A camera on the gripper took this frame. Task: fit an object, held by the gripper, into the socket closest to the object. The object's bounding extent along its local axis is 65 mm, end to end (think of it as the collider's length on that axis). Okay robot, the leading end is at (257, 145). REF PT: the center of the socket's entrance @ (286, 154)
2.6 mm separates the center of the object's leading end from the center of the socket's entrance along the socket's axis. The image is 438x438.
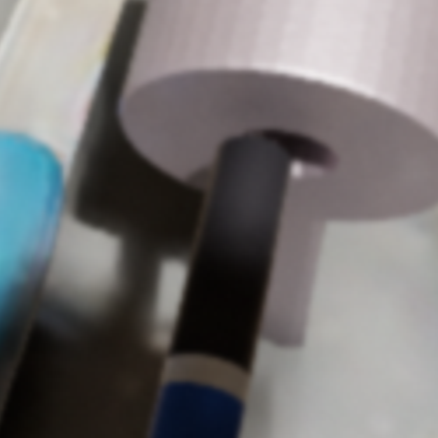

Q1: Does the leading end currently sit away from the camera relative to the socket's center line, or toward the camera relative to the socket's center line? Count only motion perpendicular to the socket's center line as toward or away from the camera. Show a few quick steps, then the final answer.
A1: Leading end at (257, 145), socket at (286, 154)
Gap along the axis ≈ 2.6 mm
Pushed straight in, it lands at (262, 121)
Its miss has a component of 27.3 px toward the camera
Scale that way ≈ 4.11 px/mm
Offset = 27.3 / 4.11 = 6.6 mm
=> Toward

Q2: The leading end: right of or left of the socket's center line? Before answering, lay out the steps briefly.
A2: Leading end at (257, 145), socket at (286, 154)
Gap along the axis ≈ 2.6 mm
Pushed straight in, it lands at (262, 121)
Its miss has a component of 29.8 px left
Scale that way ≈ 9.96 px/mm
Offset = 29.8 / 9.96 = 3.0 mm
=> Left

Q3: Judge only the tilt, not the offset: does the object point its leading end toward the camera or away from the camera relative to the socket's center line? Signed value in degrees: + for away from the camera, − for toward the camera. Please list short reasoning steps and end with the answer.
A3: If it were straight, the object would be seen about 66° from end-on
It's seen about 58° from end-on
Its rear end leans 66 - 58 = 8° toward the camera, so its leading end points away from the camera
=> 8
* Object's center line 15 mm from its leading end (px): (227, 283)
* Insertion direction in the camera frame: [0.21, -0.89, 0.41]
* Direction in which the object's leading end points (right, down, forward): [0.20, -0.82, 0.53]
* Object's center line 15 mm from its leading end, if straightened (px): (225, 291)
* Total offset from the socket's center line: 7.3 mm
